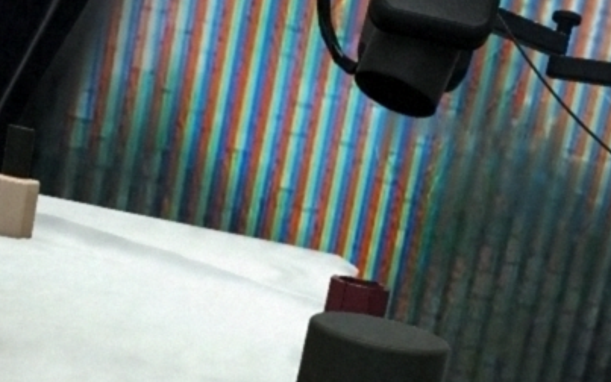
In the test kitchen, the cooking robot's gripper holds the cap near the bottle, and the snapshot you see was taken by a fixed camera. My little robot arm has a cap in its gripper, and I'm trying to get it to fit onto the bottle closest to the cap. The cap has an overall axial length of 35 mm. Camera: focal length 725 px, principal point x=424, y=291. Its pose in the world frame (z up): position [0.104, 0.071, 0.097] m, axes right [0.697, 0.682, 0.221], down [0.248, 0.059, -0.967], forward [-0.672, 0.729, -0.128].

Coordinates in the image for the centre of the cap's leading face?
x=394, y=96
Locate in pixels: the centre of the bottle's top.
x=362, y=282
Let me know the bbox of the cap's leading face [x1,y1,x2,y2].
[353, 71, 435, 118]
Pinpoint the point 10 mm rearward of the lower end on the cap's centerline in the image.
x=413, y=50
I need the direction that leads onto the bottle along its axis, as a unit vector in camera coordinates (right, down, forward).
[-0.22, 0.97, 0.13]
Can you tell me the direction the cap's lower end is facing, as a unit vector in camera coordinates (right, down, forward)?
[-0.37, 0.92, -0.13]
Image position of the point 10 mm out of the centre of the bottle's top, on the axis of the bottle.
x=372, y=233
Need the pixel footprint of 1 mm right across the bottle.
5.1
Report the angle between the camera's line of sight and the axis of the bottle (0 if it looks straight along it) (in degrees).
82°
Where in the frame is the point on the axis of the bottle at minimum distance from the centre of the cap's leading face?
x=401, y=98
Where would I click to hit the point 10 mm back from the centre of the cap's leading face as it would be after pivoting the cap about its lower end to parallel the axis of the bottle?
x=405, y=43
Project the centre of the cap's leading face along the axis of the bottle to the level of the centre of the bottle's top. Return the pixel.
x=354, y=281
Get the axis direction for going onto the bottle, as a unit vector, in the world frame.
[0.00, 0.00, -1.00]
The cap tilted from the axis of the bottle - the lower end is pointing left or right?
left
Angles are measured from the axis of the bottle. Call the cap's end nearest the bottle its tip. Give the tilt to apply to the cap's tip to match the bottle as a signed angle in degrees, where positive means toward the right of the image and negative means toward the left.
+10°
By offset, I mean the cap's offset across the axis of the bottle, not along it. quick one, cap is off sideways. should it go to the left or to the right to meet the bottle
to the right
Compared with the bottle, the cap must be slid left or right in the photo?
Right
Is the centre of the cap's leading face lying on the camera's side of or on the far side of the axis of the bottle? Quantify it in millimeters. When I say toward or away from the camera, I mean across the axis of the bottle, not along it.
Hard to tell from this view: probably between 9 mm to the camera's side and 1 mm to the far side. A closer look or another angle would help.
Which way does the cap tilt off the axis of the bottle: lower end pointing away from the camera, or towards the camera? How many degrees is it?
towards, 14°
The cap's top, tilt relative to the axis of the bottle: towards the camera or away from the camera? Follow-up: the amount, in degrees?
away, 14°
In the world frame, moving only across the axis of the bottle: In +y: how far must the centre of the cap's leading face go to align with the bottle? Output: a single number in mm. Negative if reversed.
2
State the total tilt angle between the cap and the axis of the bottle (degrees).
17°
